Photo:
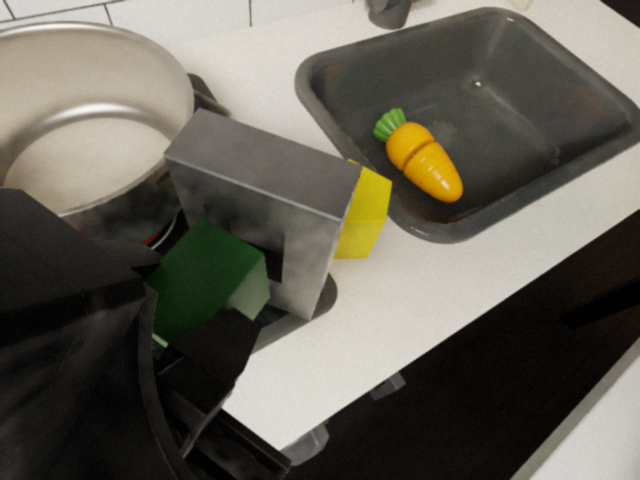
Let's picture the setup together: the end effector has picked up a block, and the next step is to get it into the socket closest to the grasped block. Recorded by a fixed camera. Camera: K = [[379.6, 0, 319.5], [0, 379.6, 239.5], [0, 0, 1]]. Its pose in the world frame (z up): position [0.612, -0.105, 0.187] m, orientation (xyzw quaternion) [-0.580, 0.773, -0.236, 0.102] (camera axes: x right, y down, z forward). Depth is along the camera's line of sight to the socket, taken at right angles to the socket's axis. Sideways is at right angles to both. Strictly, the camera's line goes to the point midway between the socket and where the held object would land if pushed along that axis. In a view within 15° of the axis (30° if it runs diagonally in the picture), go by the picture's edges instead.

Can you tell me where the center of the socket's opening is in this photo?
(247, 248)
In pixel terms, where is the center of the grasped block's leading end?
(239, 260)
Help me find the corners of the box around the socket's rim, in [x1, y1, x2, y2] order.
[203, 202, 285, 283]
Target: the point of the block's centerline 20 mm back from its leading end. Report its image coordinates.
(204, 303)
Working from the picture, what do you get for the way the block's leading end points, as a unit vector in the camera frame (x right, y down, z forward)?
[0.52, -0.73, 0.45]
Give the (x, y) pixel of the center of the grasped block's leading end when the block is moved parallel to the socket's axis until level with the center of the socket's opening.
(246, 248)
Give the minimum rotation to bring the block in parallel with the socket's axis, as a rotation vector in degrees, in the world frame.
[1, 1, 11]
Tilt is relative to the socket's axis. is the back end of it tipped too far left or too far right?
left
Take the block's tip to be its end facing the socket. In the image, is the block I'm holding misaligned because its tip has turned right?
Yes
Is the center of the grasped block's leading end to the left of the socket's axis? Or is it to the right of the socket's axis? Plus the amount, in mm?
0.3 mm left
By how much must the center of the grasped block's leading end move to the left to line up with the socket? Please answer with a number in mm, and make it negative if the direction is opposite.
-0.3
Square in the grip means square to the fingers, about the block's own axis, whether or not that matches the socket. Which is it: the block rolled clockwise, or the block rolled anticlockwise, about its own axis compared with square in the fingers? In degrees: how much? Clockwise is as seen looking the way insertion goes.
7° anticlockwise
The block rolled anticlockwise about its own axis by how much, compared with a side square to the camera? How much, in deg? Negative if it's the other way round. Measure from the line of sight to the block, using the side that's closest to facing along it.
+22
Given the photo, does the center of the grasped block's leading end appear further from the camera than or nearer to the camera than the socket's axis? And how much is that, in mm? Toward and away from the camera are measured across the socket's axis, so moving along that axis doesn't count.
0.4 mm further
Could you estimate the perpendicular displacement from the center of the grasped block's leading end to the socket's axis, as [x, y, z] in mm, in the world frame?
[-0.3, -0.3, 0.3]
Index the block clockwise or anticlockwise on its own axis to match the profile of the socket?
Clockwise
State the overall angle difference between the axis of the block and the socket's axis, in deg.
12
